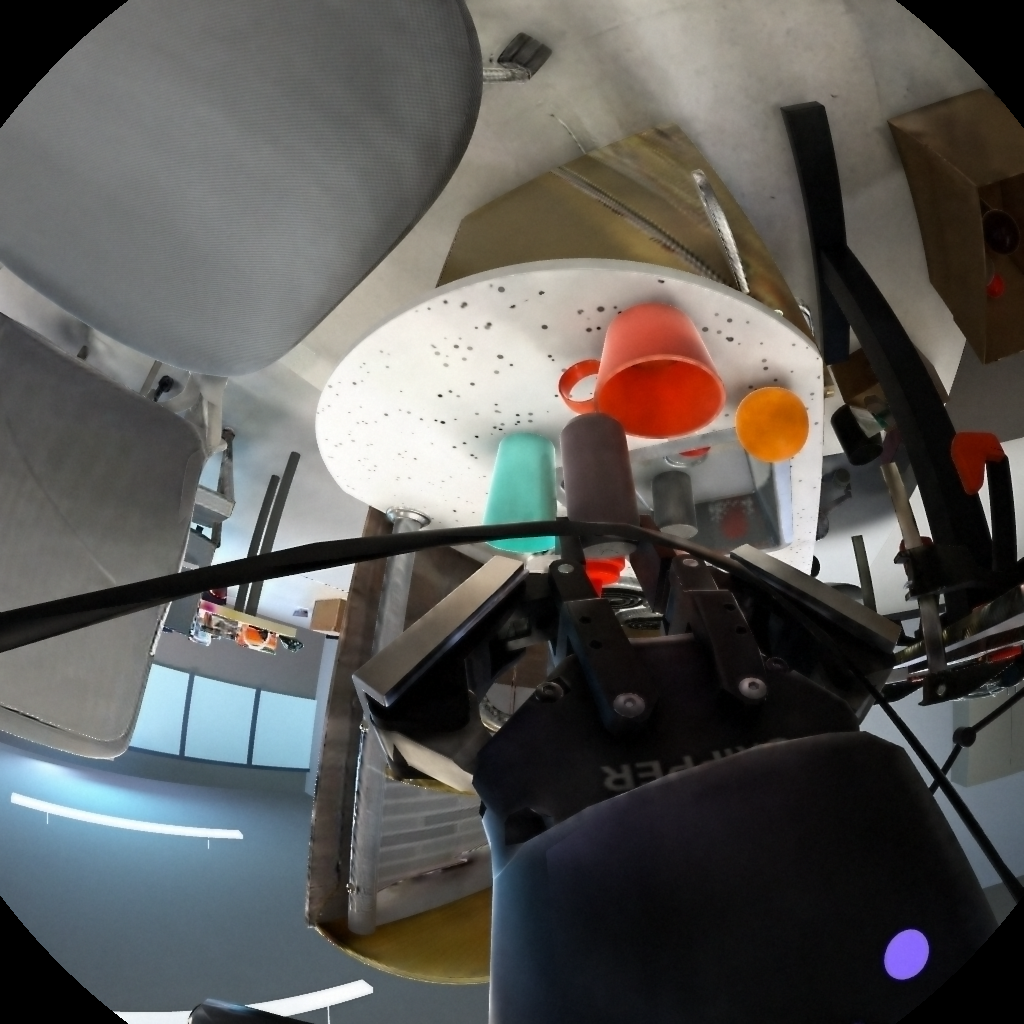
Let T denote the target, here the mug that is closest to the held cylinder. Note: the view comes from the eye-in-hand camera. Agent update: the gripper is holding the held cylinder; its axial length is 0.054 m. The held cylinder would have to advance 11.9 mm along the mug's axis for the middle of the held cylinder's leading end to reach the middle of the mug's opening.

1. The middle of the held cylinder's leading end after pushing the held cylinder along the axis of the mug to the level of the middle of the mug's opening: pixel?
(591,405)
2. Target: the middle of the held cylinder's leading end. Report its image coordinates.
(591,427)
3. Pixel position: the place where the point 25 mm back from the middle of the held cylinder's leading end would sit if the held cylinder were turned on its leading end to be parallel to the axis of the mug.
(591,479)
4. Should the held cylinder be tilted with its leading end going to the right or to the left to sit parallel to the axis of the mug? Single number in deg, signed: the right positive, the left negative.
+7
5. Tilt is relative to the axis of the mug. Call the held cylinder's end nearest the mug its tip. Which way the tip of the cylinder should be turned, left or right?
It should be turned to the right.
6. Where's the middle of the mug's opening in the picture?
(660,402)
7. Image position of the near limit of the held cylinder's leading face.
(588,411)
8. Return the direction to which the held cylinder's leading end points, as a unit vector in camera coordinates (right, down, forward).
[-0.04, -0.92, 0.38]
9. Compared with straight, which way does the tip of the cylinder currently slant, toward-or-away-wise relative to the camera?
Toward the camera
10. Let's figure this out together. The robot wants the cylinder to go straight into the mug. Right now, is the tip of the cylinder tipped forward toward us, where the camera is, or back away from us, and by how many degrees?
Forward toward us, 4 degrees.
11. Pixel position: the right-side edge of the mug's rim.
(720,401)
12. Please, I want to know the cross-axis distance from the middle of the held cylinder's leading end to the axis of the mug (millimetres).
30.3 mm
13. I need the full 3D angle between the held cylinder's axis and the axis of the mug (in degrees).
8°
